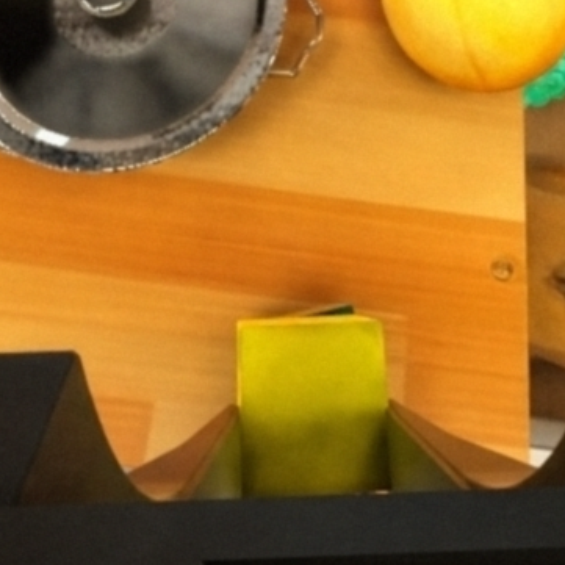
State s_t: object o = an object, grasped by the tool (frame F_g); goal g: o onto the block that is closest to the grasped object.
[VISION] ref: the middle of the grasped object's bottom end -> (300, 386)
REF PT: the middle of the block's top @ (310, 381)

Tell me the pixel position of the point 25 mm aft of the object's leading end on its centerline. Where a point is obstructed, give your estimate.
(313, 404)

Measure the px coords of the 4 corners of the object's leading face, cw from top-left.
(237, 320), (357, 314), (367, 456), (239, 465)

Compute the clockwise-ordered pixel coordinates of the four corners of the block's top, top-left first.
(241, 329), (354, 303), (383, 435), (262, 466)

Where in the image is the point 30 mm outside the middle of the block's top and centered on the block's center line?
(325, 399)

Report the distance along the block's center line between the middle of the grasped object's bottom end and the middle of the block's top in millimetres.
Unclear when looking along the axis: about 0 to 19 mm. A look from the side would help.

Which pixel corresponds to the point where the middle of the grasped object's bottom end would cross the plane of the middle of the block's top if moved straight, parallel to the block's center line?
(298, 383)

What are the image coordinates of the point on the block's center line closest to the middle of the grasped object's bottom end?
(313, 384)

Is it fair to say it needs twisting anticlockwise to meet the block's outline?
Yes

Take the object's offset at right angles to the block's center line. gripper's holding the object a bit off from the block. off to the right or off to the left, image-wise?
to the left

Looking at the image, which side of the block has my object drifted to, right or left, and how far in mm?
Left, 3.0 mm

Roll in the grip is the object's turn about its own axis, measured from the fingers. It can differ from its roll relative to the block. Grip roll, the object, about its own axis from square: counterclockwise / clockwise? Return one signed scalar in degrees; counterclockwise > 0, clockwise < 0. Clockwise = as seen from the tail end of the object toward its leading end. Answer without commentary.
0.4

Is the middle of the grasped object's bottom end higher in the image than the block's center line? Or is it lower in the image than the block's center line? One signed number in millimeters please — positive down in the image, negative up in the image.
0.4

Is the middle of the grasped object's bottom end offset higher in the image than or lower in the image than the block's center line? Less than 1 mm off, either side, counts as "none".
none

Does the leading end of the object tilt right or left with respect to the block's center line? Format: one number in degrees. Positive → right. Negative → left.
-0.7

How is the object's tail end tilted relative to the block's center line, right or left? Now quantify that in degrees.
Right, 0.7°

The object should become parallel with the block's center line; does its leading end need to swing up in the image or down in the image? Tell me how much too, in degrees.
Down, 0.5°
